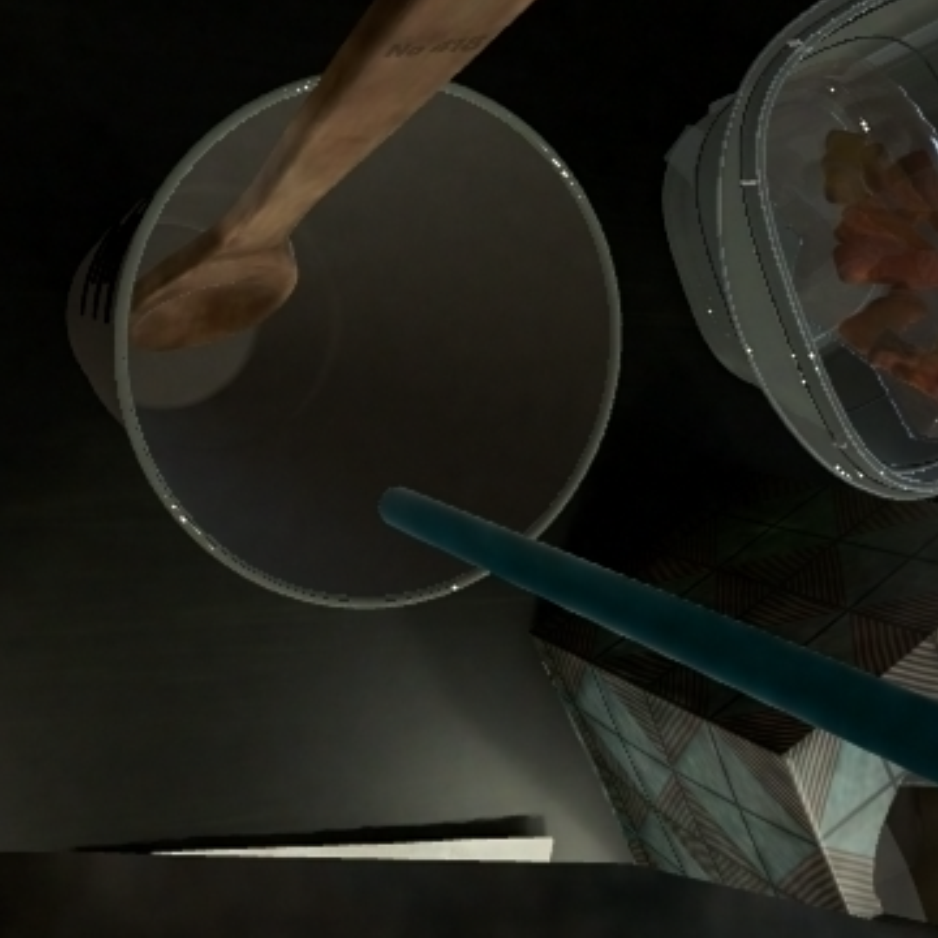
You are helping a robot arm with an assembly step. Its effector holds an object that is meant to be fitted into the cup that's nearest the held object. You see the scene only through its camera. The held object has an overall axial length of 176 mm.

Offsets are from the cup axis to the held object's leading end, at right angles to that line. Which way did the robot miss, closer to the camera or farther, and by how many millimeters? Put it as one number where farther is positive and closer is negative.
+8.5 mm
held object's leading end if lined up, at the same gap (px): (393, 341)
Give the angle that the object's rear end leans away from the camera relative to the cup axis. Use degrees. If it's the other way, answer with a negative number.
1
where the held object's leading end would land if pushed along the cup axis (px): (391, 503)
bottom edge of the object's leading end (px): (389, 524)
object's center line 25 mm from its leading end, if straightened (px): (455, 529)
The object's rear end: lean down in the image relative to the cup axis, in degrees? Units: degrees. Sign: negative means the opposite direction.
1
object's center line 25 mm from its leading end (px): (456, 532)
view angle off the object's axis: 26 degrees
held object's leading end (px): (395, 505)
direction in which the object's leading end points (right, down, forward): [-0.41, -0.04, 0.91]
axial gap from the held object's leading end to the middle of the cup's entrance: 1.8 mm
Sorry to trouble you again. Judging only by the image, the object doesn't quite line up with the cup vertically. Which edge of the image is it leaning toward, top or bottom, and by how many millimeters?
Bottom, 28.3 mm
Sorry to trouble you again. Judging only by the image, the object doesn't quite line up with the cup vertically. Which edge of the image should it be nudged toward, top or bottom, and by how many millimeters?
Top, 28.3 mm
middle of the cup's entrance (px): (390, 340)
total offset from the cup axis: 29.5 mm
